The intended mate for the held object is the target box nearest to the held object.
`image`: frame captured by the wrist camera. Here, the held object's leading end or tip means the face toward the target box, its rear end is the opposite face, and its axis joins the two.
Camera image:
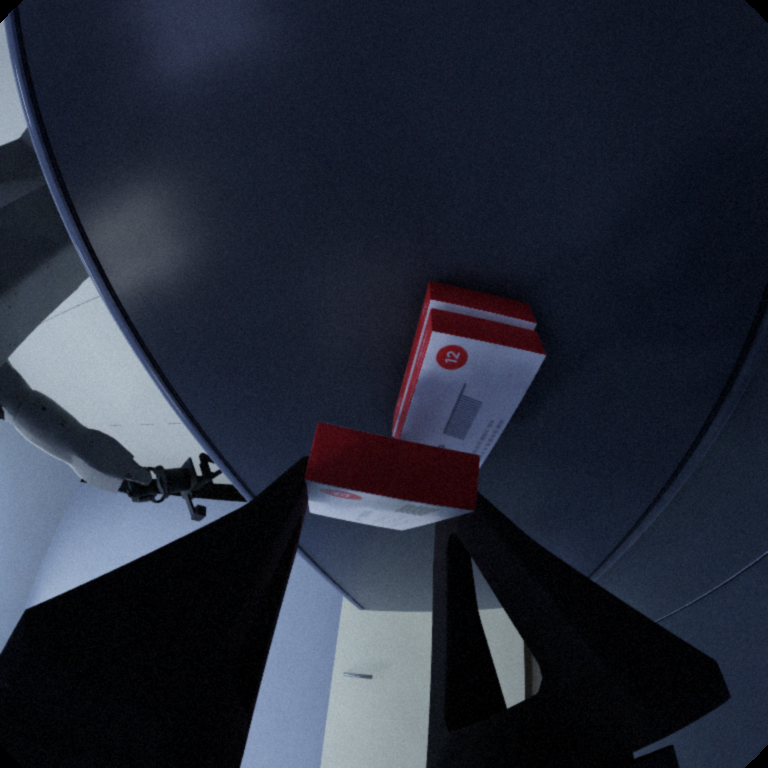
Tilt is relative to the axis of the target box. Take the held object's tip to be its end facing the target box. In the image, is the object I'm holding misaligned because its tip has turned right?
Yes

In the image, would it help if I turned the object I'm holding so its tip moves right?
No

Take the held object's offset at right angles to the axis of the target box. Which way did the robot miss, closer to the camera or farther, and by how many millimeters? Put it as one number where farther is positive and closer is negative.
-3.8 mm

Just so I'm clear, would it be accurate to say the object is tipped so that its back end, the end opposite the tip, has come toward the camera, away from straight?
No

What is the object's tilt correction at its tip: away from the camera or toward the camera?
The tip needs 18° away from the camera.

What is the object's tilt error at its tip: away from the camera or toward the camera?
The tip is off by 18° toward the camera.

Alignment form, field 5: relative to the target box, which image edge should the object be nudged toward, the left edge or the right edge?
Right edge

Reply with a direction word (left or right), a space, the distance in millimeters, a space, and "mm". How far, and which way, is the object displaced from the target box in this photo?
left 25.9 mm
